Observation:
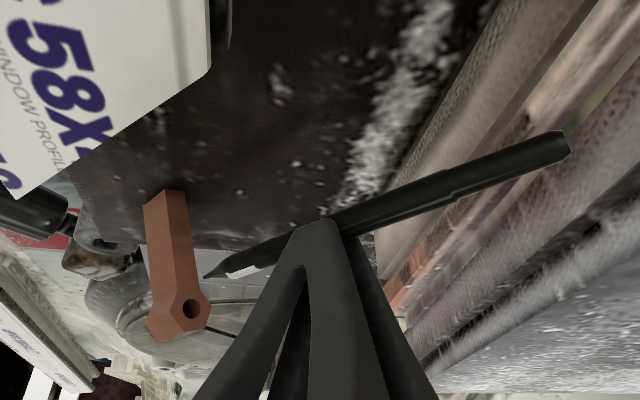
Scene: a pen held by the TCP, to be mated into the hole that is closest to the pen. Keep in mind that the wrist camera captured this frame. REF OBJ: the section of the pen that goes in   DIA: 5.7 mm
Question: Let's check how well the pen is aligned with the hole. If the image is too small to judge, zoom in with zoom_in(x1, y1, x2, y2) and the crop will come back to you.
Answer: zoom_in(170, 250, 270, 350)
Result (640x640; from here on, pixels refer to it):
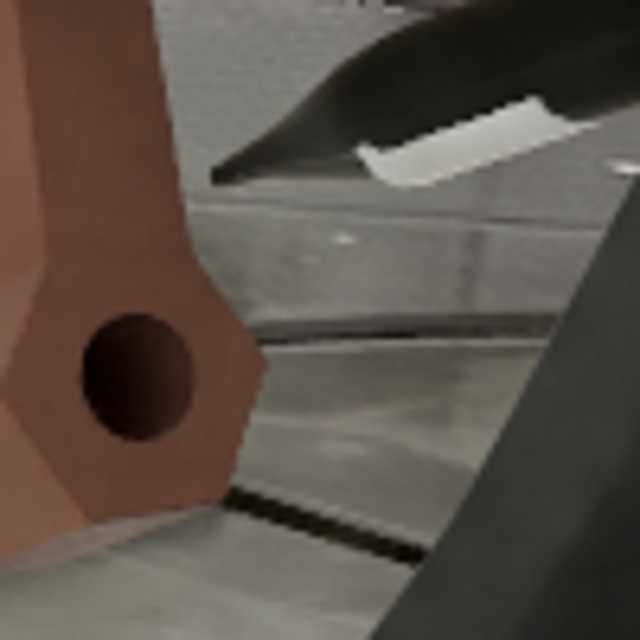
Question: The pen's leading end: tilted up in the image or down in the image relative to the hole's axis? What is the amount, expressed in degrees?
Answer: 4° up
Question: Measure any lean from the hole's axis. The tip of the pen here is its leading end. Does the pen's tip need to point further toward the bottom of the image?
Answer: Yes
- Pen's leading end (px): [221, 176]
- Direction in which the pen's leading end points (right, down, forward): [-0.75, 0.33, 0.57]
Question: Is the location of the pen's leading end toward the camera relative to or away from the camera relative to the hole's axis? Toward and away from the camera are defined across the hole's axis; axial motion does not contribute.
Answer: Away
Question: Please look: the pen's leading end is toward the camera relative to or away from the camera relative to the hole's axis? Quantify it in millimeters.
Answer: 3 mm away
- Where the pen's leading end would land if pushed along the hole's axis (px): [119, 228]
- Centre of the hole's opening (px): [139, 376]
